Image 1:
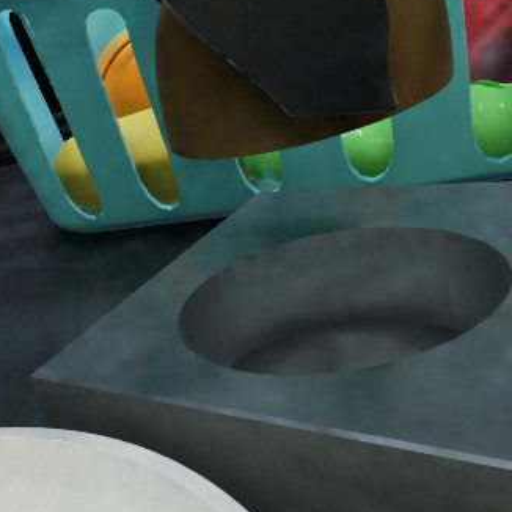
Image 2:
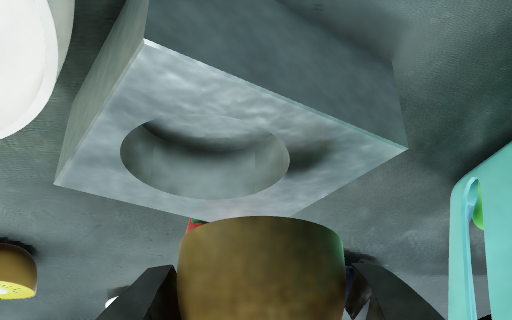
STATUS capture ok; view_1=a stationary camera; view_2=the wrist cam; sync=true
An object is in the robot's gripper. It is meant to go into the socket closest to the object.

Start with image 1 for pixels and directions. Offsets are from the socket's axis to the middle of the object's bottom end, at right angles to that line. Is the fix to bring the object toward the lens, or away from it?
Toward the lens, 16.8 mm.

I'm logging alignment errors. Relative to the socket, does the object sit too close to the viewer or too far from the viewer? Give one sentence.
It sits too far from the viewer.
